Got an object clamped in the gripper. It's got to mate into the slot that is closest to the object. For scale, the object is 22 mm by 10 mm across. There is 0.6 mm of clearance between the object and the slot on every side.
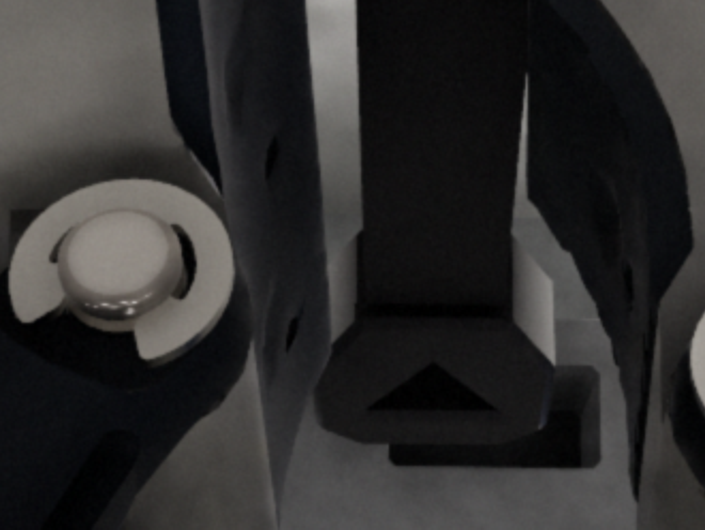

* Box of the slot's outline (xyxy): [386, 361, 601, 469]
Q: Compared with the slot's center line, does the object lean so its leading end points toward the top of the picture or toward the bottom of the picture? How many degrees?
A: 11° down
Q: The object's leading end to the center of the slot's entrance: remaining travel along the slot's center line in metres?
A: Can't tell exactly from nearly end-on: probably 0.0190 to 0.0420 m. A look from the side would settle it.
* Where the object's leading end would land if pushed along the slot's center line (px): [427, 441]
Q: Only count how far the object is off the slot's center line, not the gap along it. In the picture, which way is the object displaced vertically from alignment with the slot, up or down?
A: Down
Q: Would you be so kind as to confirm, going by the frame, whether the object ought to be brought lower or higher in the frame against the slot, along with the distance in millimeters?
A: Higher, 2.9 mm
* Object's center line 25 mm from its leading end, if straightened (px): [436, 337]
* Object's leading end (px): [430, 398]
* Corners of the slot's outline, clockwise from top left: [389, 361], [599, 365], [601, 469], [386, 465]
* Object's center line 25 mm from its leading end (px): [434, 283]
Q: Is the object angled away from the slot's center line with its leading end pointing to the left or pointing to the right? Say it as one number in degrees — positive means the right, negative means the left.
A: 0
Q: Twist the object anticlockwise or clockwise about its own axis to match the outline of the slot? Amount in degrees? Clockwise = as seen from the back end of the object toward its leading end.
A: 1° clockwise
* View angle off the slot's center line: 12°
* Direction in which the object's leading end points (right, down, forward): [-0.03, 0.60, 0.80]
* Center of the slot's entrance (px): [494, 414]
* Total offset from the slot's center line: 0.0079 m
